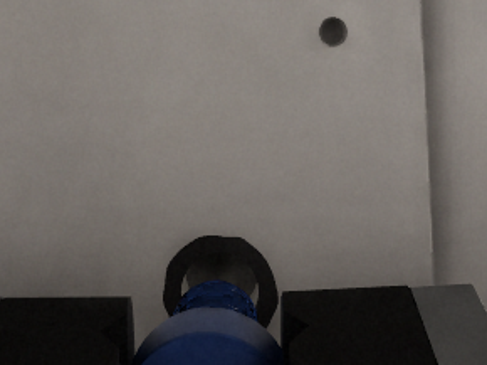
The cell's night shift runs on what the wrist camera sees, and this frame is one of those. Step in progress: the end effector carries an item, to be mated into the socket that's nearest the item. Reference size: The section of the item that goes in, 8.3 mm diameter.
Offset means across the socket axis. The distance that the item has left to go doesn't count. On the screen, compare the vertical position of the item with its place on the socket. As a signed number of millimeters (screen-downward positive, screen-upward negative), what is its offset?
-2 mm
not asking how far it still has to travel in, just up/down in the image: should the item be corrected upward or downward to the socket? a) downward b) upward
a
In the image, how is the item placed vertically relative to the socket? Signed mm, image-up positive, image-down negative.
+2 mm
